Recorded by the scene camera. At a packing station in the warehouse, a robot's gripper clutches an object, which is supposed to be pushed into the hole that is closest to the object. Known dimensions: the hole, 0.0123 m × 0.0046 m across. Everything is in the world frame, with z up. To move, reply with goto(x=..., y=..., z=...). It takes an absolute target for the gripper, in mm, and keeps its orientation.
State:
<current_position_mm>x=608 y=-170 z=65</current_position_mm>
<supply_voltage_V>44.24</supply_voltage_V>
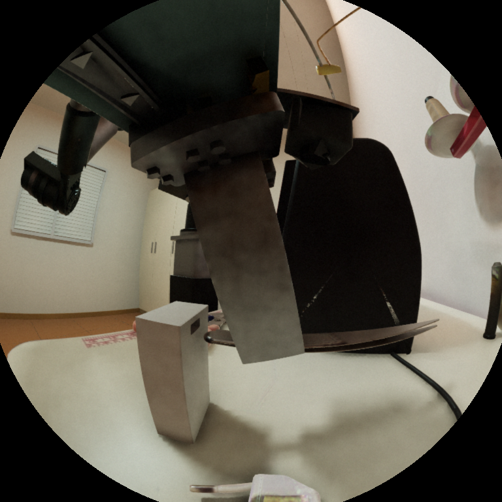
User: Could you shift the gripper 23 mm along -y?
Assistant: goto(x=608, y=-193, z=65)
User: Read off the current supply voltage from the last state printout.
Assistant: 44.24 V
